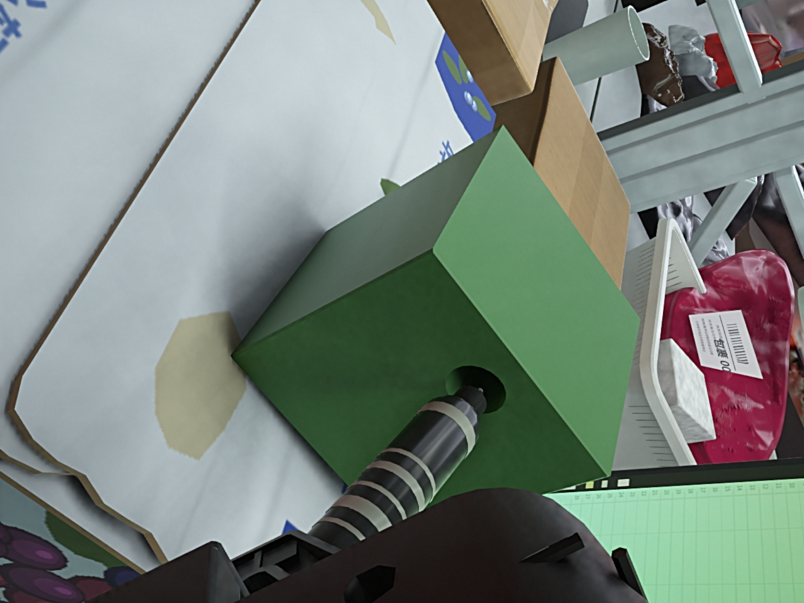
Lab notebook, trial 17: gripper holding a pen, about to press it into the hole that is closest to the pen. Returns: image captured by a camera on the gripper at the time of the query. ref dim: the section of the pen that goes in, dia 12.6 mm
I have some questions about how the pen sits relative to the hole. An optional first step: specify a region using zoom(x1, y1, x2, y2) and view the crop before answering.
zoom(290, 270, 570, 550)
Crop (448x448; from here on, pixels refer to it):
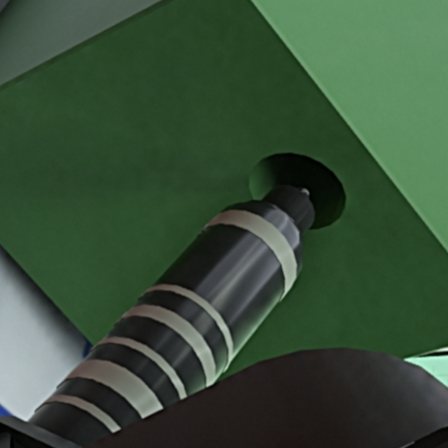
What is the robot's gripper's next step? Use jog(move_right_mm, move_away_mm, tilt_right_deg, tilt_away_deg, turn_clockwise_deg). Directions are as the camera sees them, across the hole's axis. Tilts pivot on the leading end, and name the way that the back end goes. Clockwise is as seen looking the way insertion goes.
jog(-0.9, 2.5, 13, 2, 0)
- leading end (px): (304, 191)
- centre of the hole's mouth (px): (297, 191)
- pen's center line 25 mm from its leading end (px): (210, 300)
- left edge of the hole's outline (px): (250, 173)
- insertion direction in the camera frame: [0.32, -0.56, 0.76]
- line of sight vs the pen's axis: 43 degrees
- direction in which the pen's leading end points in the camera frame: [0.51, -0.44, 0.74]
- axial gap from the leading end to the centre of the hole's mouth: 2 mm
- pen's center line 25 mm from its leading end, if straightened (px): (250, 327)
